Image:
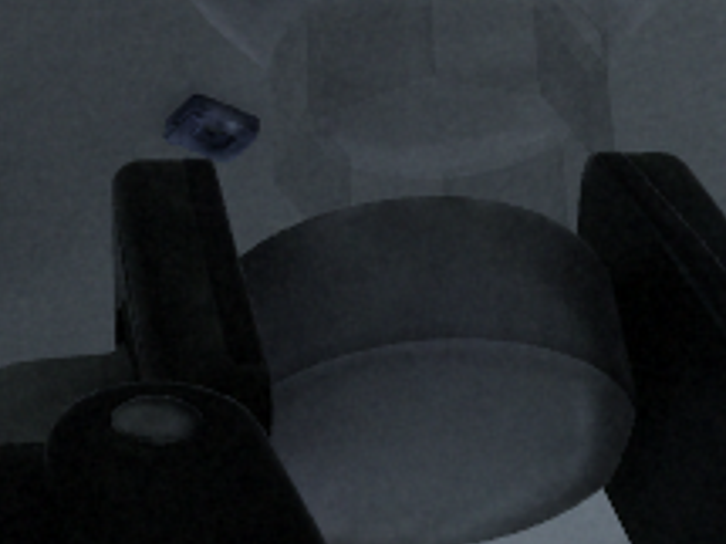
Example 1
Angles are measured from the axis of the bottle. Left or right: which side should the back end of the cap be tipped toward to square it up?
Left

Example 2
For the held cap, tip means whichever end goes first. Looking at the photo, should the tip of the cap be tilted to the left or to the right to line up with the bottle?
To the right.

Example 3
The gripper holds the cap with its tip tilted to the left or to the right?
The tip is tilted to the left.

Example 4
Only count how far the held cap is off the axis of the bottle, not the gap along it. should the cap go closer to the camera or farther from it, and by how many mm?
closer to the camera, 4.5 mm

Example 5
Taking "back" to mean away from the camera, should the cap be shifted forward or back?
forward

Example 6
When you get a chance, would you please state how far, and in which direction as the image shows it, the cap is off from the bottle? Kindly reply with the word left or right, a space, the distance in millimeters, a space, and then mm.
left 3.3 mm

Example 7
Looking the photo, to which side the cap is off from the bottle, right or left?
Left

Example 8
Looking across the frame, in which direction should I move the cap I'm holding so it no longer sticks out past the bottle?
To the right.
